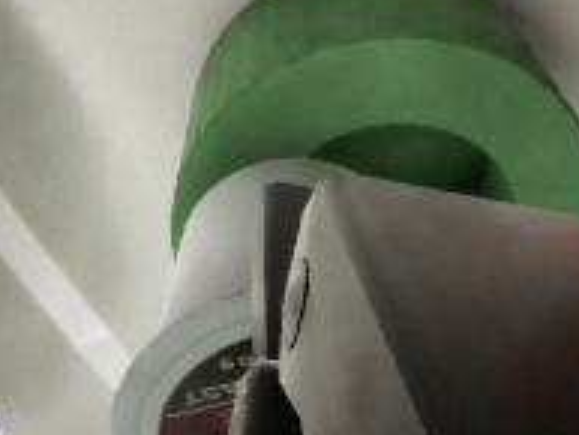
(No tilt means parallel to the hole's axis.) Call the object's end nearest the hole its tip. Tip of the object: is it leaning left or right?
Left.

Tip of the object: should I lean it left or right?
Right.

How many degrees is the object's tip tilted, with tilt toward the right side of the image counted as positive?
-2°

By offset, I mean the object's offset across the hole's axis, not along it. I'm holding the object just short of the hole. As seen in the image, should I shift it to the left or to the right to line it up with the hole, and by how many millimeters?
To the right, 16.7 mm

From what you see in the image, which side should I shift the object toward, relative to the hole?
The right
